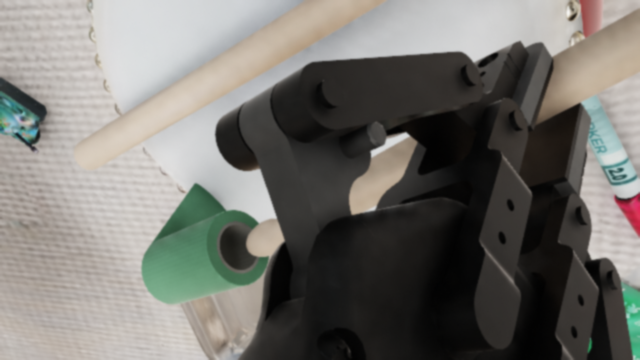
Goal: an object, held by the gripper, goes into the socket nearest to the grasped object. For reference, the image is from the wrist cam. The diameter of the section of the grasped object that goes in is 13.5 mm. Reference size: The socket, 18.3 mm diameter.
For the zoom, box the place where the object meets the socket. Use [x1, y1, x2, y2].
[200, 210, 300, 310]
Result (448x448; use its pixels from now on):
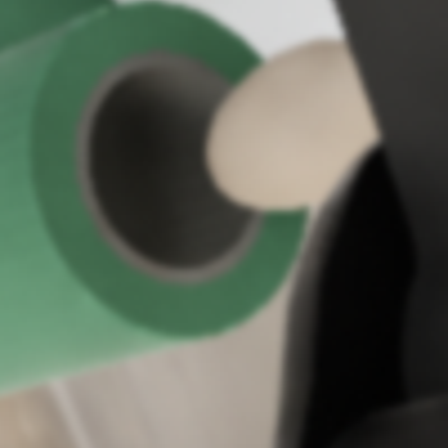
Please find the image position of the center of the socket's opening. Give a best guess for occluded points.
(174, 166)
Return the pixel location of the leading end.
(226, 169)
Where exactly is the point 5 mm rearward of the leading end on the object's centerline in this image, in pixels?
(266, 148)
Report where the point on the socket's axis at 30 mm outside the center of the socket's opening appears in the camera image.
(389, 90)
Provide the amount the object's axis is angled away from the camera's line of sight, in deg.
51 deg
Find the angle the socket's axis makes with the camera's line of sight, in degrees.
37 deg
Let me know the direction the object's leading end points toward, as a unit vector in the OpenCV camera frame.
[-0.75, 0.43, 0.50]
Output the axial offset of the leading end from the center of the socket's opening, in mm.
4.3 mm
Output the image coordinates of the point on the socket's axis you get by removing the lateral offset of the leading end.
(203, 156)
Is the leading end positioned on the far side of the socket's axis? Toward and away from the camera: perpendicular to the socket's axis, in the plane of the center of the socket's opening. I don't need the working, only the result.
Yes
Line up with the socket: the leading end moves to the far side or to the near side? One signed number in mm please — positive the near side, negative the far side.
+1.9
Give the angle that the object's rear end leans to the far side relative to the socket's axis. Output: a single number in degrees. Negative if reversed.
+13
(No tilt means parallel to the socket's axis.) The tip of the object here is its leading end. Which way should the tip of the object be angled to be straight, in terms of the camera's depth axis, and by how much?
Away from the camera, 13°
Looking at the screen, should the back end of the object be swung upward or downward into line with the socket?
downward
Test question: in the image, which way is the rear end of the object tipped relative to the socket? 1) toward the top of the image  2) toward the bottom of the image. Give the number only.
1
